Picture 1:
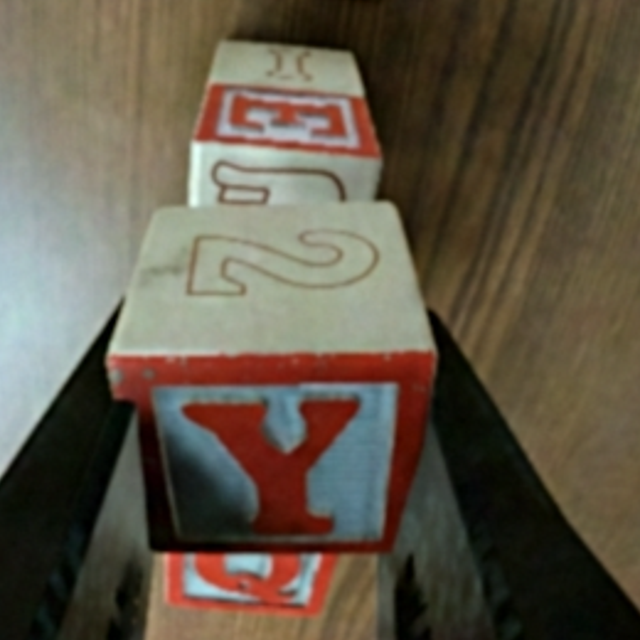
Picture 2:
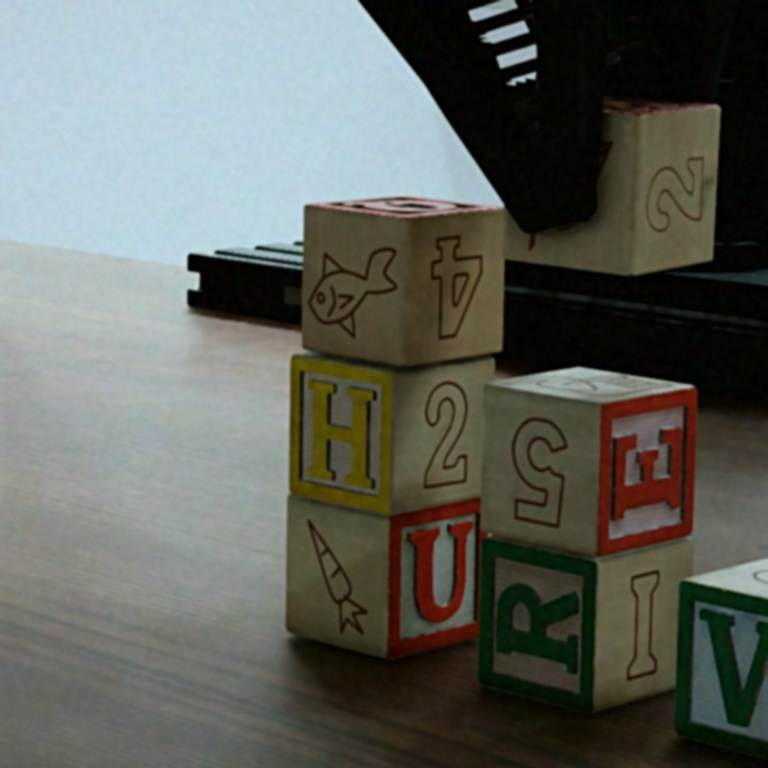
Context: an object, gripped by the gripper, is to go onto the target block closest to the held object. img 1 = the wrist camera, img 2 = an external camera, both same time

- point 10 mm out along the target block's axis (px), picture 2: (591, 332)
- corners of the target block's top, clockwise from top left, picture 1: (191, 140), (383, 158), (353, 316), (185, 302)
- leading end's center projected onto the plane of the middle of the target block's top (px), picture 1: (279, 216)
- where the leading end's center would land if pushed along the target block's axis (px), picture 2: (603, 385)
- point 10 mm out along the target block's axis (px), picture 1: (277, 266)
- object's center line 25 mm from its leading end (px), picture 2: (613, 129)
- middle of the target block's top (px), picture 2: (590, 383)
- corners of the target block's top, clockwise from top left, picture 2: (480, 382), (579, 365), (700, 385), (602, 402)
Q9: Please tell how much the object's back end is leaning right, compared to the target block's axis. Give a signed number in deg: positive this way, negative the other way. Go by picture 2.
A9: 1
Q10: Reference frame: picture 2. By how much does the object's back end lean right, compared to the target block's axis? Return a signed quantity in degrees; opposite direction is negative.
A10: 1
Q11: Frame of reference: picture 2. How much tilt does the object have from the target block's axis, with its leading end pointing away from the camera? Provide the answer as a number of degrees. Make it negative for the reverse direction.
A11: 1
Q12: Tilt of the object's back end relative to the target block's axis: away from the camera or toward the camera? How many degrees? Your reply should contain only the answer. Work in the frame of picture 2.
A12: toward, 1°
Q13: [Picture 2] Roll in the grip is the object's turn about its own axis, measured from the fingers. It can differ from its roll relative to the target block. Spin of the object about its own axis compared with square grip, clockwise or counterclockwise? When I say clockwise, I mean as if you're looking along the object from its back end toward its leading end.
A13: counterclockwise
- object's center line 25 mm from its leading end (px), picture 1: (275, 435)
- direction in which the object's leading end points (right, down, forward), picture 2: [-0.03, 0.98, 0.18]
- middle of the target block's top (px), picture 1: (278, 233)
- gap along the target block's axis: 24.1 mm
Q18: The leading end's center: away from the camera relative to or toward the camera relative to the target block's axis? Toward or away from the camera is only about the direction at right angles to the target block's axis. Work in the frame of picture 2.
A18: toward
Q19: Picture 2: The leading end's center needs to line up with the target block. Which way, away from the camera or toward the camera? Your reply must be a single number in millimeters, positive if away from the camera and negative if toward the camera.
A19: 1.8
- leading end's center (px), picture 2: (607, 260)
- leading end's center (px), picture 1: (277, 303)
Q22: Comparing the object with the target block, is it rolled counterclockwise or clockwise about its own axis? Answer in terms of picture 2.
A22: counterclockwise
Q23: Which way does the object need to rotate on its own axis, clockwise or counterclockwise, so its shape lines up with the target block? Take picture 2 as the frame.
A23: clockwise
